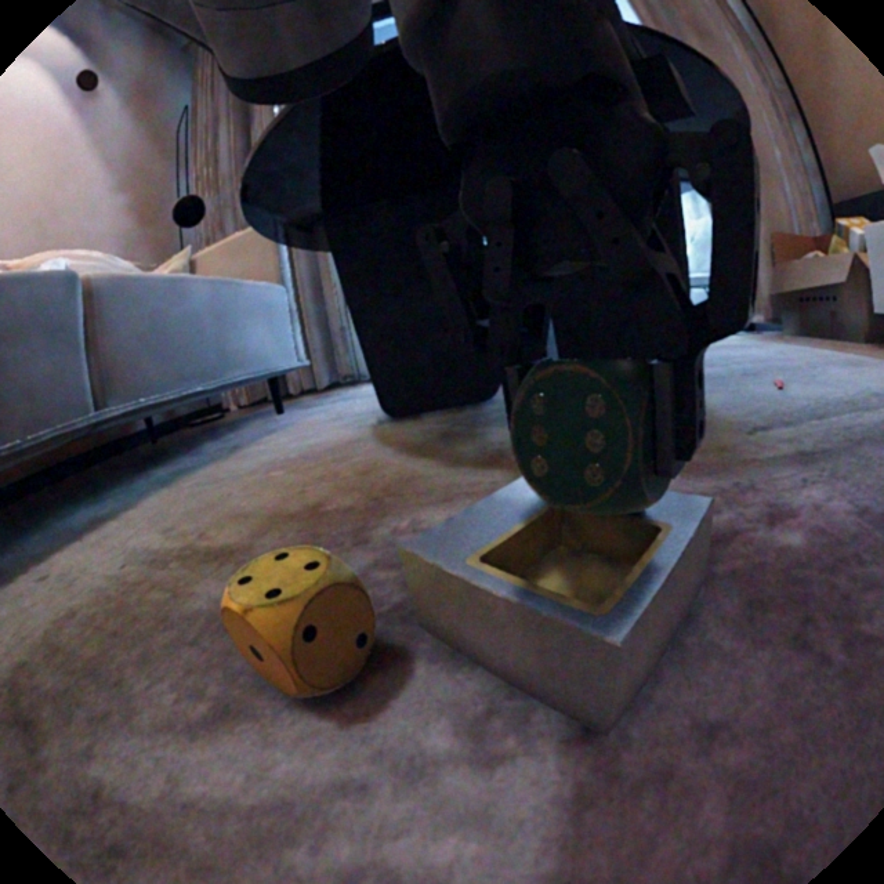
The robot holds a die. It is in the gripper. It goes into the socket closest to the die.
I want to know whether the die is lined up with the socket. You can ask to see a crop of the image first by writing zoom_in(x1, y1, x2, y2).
zoom_in(330, 270, 730, 670)
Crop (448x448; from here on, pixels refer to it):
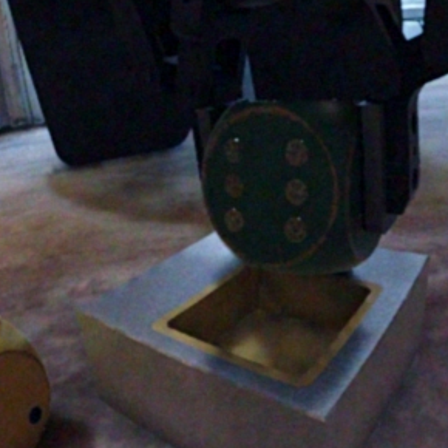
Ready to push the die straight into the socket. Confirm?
Not yet. Swing the die's rear end 5° to the left and 8° toward the viewer, pivoting on its lower end. Shift the die 0.99 cm to the left and 1.38 cm toward the viewer. Then slide it straight in.
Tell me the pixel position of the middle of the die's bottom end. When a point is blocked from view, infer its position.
[300, 252]
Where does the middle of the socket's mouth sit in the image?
[272, 308]
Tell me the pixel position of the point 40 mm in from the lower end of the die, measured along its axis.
[302, 132]
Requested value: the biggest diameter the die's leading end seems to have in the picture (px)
141 px
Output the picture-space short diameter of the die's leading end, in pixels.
42 px
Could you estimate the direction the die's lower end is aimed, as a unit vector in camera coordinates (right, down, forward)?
[0.04, 0.99, 0.15]
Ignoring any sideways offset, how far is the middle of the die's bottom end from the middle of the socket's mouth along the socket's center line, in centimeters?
1.29 cm
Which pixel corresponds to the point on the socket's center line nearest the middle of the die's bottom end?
[270, 273]
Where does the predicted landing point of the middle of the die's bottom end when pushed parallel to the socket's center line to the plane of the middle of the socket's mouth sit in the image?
[301, 286]
